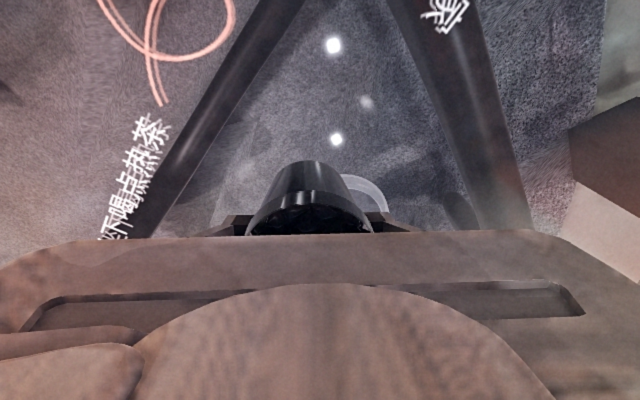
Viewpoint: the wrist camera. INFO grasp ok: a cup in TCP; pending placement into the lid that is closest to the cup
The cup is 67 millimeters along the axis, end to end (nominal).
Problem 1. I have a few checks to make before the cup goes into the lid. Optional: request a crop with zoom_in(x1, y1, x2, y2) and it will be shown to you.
zoom_in(160, 0, 480, 320)
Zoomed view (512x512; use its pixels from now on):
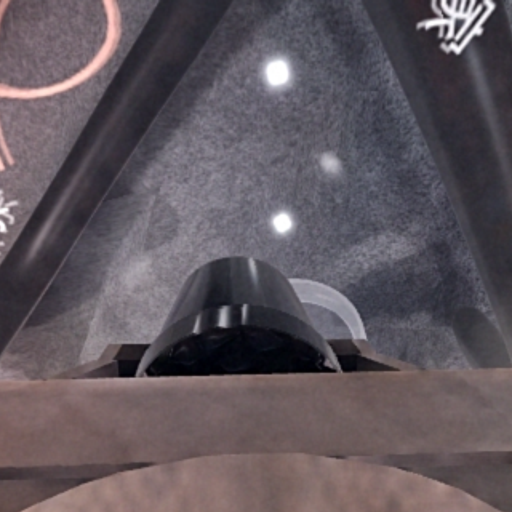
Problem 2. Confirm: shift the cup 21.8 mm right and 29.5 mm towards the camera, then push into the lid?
No. That move goes the wrong way. Move the cup 21.8 mm right and 29.5 mm away from the camera. Then slide it straight in.
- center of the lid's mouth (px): (292, 359)
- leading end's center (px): (237, 312)
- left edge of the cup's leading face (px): (176, 318)
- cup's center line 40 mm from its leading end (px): (238, 368)
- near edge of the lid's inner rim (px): (288, 301)
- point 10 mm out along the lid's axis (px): (294, 373)
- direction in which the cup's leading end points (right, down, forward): [-0.05, -0.49, 0.87]
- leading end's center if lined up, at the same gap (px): (292, 365)
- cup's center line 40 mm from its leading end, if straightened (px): (236, 369)
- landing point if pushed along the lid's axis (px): (237, 307)
